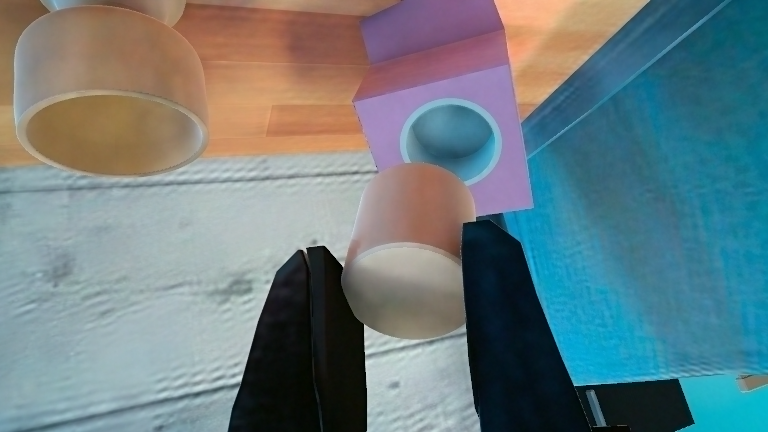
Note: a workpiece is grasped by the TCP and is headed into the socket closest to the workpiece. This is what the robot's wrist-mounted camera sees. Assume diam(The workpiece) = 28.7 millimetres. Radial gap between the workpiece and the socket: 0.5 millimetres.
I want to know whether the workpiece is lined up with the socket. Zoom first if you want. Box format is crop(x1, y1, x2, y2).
crop(200, 0, 600, 400)
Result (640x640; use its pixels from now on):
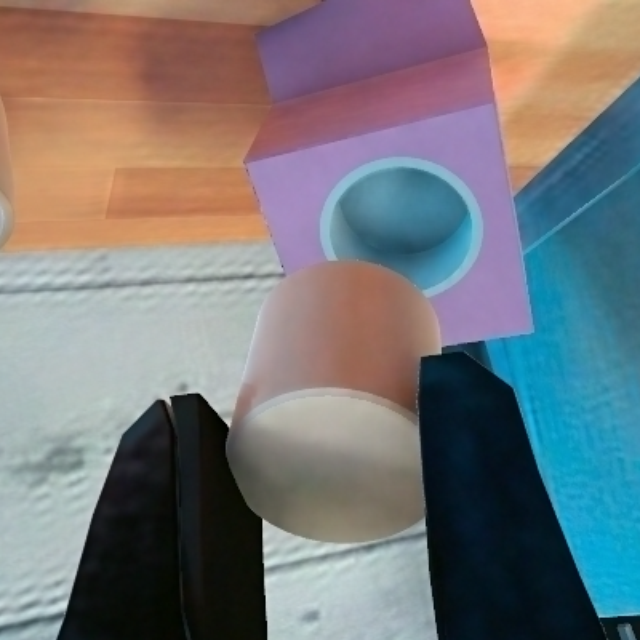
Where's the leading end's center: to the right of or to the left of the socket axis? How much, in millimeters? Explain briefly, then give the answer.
Leading end at (346, 338), socket at (399, 233)
Gap along the axis ≈ 46.8 mm
Pushed straight in, it lands at (371, 203)
Its miss has a component of 32.5 px left
Scale that way ≈ 4.86 px/mm
Offset = 32.5 / 4.86 = 6.7 mm
Final answer: 6.7 mm left
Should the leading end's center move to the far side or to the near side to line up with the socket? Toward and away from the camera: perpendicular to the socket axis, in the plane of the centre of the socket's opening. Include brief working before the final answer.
Leading end at (346, 338), socket at (399, 233)
Gap along the axis ≈ 46.8 mm
Pushed straight in, it lands at (371, 203)
Its miss has a component of 26.5 px to the near side
Scale that way ≈ 4.35 px/mm
Offset = 26.5 / 4.35 = 6.1 mm
Final answer: Far side
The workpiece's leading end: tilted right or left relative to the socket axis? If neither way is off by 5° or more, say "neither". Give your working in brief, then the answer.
Leading end at (346, 338)
20 mm back along its center line: (339, 427)
If it were straight, that would be at (331, 425)
The difference has a component of 8.0 px right
At about 7.38 px/mm, that's 8.0 / 7.38 = 1.1 mm
Its tail end leans asin(1.1 / 20) = 3° that way, so its leading end points left
Final answer: neither
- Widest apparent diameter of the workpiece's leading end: 184 px
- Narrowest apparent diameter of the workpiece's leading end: 146 px
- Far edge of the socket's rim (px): (390, 292)
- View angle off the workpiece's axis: 37°
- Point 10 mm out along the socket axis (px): (397, 257)
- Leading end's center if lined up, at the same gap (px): (384, 374)
